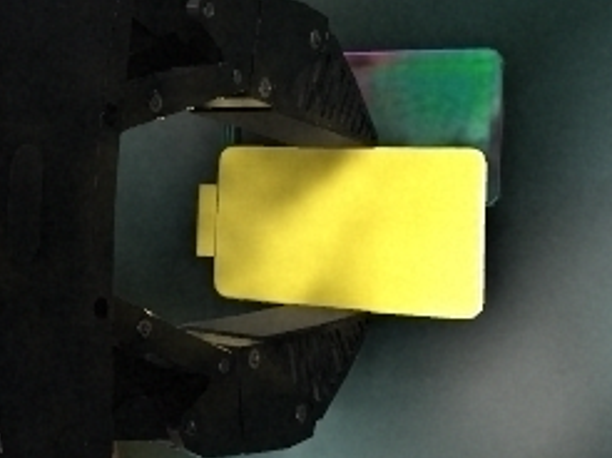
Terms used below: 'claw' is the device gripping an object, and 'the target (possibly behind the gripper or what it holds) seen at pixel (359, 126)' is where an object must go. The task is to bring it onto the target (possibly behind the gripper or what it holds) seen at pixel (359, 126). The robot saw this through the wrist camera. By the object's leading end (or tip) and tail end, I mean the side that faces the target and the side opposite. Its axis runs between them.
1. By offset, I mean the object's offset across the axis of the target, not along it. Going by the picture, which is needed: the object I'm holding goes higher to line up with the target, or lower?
higher
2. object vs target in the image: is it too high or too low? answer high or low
low
